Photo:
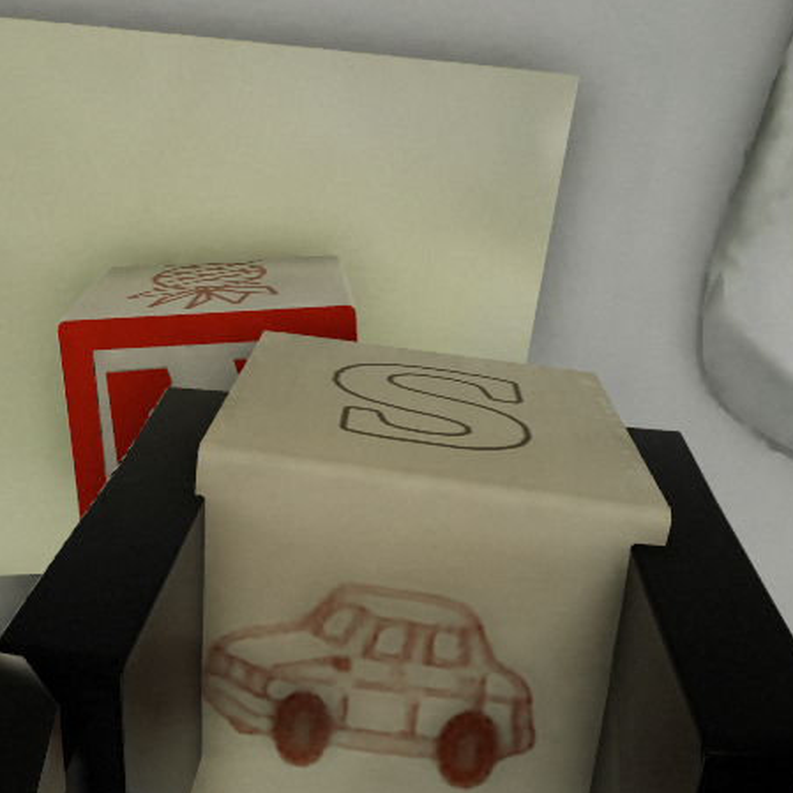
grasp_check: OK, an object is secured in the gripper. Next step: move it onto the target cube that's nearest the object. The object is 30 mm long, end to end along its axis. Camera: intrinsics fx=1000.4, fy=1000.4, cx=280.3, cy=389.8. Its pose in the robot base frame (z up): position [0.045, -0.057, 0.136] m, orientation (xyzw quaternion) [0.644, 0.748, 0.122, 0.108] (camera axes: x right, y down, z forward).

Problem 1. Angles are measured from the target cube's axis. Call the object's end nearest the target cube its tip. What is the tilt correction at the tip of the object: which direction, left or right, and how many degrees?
Left, 7°

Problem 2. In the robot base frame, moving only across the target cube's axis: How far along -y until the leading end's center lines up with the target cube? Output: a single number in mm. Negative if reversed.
18.6

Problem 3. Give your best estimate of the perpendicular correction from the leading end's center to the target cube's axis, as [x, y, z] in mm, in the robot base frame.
[1.1, -18.6, 0.0]

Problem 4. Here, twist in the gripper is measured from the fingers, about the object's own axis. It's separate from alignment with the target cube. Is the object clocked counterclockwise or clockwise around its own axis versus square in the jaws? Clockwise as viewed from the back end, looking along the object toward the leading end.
clockwise

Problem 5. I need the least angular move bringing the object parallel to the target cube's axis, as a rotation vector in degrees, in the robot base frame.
[-7, -2, 0]

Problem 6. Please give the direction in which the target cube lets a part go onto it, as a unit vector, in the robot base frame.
[0.00, 0.00, -1.00]

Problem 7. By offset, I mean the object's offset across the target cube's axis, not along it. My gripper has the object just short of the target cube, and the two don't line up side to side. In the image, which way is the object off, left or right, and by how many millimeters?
Right, 18.5 mm

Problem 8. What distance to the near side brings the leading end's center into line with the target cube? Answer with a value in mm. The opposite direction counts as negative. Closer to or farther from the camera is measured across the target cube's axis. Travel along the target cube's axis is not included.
2.8

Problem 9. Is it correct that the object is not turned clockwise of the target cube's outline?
No

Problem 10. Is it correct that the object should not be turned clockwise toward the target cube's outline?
Yes

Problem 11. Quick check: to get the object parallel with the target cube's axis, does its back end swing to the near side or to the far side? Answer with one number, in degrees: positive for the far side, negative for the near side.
0
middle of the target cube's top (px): [216, 454]
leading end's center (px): [405, 490]
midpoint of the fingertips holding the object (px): [406, 514]
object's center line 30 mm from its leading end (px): [398, 675]
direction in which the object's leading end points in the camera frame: [0.13, -0.33, 0.94]
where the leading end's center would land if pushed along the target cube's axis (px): [400, 470]
